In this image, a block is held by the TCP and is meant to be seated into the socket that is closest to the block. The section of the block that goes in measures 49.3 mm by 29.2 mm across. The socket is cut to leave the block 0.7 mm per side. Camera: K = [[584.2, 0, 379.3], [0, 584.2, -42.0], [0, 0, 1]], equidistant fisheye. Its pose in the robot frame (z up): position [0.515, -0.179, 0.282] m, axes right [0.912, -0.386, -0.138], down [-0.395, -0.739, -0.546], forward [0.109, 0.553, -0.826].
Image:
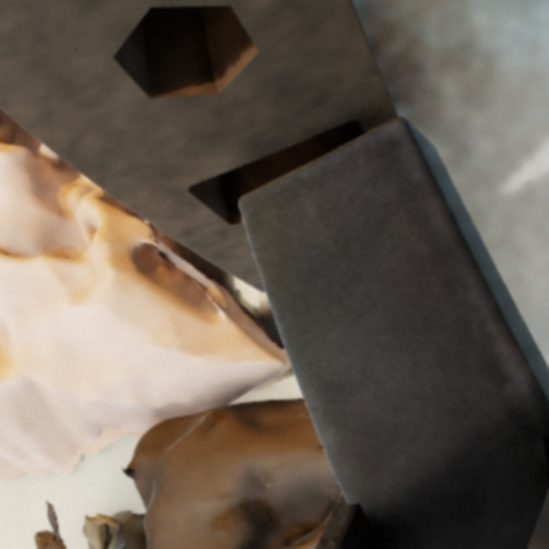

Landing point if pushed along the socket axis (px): (329,148)
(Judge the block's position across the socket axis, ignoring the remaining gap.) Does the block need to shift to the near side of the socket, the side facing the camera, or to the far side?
far
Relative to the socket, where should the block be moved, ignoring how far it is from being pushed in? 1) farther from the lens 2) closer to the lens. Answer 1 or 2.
1
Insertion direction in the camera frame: [-0.35, -0.61, 0.71]
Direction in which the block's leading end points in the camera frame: [-0.37, -0.67, 0.64]
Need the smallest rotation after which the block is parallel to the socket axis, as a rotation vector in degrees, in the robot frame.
[-6, 0, 0]
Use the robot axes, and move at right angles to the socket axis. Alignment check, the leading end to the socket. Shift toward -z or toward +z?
-z
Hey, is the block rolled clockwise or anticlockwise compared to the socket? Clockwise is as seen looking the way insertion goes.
Anticlockwise
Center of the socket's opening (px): (288,178)
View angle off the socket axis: 61 deg
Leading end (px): (337,169)
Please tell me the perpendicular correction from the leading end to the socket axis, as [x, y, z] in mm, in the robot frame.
[-14.7, -1.3, -6.2]
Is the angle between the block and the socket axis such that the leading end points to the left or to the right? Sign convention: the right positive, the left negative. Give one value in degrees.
-1
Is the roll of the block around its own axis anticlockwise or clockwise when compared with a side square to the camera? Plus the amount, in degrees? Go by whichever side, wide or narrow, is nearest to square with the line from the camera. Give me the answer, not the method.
Anticlockwise, 17 deg
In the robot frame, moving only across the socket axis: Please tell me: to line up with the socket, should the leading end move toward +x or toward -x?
-x
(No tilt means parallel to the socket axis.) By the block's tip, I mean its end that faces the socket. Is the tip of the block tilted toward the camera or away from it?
toward
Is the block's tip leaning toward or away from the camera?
It's leaning toward the camera.
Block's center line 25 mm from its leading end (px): (371,253)
